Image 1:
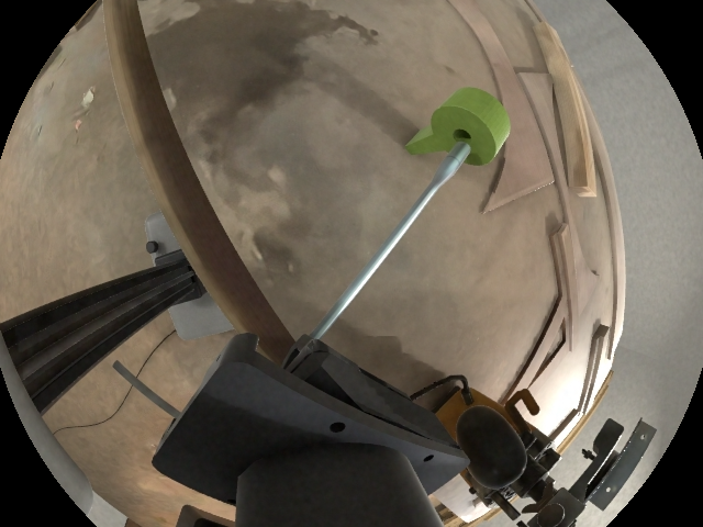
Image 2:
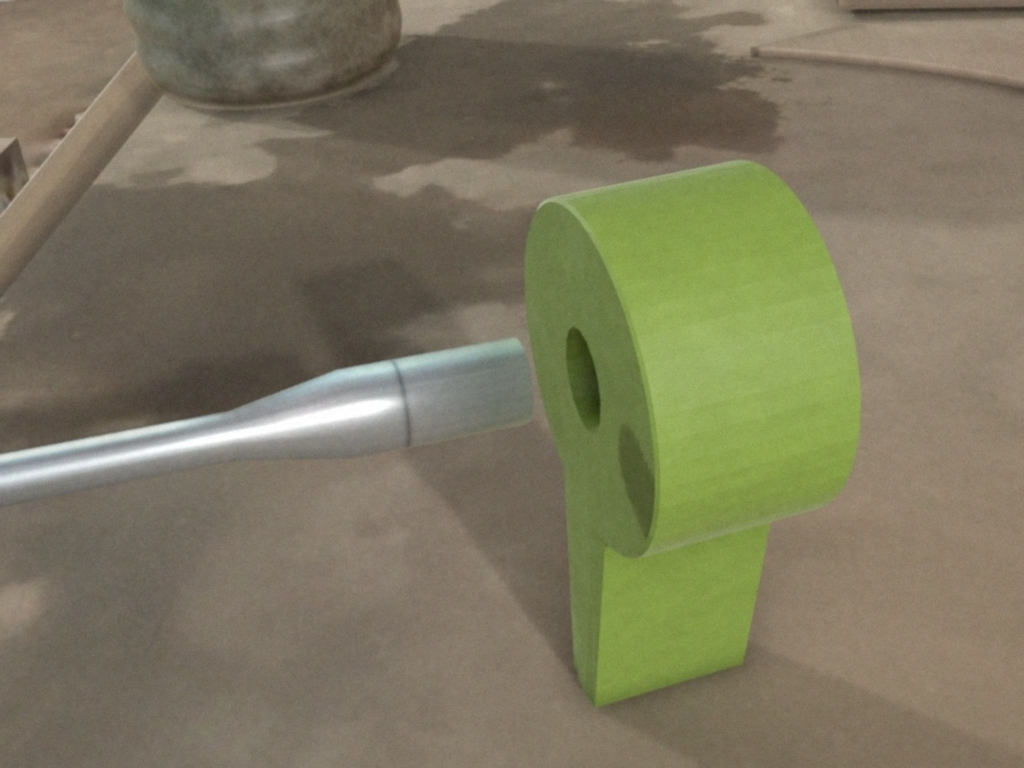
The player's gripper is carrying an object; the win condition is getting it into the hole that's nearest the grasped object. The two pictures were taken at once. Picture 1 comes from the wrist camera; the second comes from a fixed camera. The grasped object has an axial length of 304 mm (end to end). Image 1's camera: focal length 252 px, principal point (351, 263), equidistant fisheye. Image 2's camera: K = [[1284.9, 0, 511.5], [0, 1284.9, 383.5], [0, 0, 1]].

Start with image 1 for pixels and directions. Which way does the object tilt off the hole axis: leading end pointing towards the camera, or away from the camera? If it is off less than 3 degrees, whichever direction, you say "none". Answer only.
none
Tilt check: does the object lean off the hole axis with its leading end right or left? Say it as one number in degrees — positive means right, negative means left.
0
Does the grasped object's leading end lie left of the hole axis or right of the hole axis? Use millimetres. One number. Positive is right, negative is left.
6.0
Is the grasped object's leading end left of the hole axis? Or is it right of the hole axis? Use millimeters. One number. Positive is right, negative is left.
6.0
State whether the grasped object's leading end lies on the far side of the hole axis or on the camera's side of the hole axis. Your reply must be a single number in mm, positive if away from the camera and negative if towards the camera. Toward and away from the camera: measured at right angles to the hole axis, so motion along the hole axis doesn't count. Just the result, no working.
-3.9
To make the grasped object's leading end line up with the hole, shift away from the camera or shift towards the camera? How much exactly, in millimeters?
away, 3.9 mm
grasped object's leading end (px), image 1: (463, 147)
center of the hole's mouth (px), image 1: (462, 137)
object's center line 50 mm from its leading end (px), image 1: (432, 187)
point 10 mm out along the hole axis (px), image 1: (456, 143)
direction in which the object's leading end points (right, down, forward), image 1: [0.63, -0.77, 0.09]
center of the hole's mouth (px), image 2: (582, 380)
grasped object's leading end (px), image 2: (522, 380)
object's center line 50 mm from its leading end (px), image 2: (221, 445)
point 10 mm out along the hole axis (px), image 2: (528, 393)
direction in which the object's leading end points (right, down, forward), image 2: [0.95, -0.21, 0.24]
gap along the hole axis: 12.2 mm
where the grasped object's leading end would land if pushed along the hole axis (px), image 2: (590, 364)
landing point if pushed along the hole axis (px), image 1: (469, 139)
